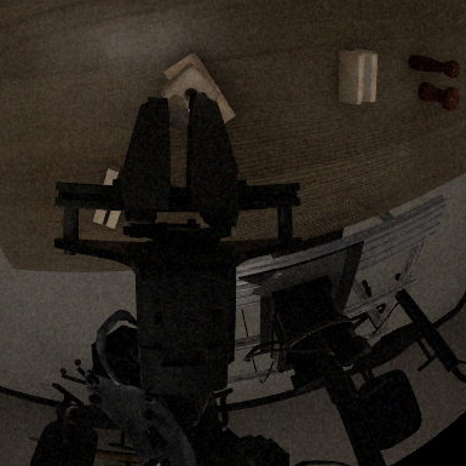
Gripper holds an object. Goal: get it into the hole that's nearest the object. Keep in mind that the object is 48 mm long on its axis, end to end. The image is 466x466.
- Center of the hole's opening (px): [191, 95]
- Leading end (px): [176, 102]
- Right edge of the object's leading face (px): [184, 101]
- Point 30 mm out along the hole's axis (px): [194, 105]

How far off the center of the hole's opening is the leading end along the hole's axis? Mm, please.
Unclear when looking along the axis: probably 12 to 32 mm. A look from the side would help.
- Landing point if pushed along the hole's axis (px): [175, 92]

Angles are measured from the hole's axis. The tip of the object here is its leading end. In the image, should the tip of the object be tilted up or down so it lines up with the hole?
up

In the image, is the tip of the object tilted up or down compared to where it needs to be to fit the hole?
down

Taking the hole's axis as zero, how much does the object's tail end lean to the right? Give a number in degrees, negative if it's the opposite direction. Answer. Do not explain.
+1

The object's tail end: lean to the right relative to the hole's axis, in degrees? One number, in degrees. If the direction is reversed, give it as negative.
+1

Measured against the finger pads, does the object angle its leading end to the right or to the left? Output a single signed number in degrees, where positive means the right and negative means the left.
0

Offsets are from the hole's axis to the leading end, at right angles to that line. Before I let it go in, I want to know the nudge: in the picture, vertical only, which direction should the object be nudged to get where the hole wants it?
Down

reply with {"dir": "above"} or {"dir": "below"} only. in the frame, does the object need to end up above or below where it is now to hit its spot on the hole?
{"dir": "below"}
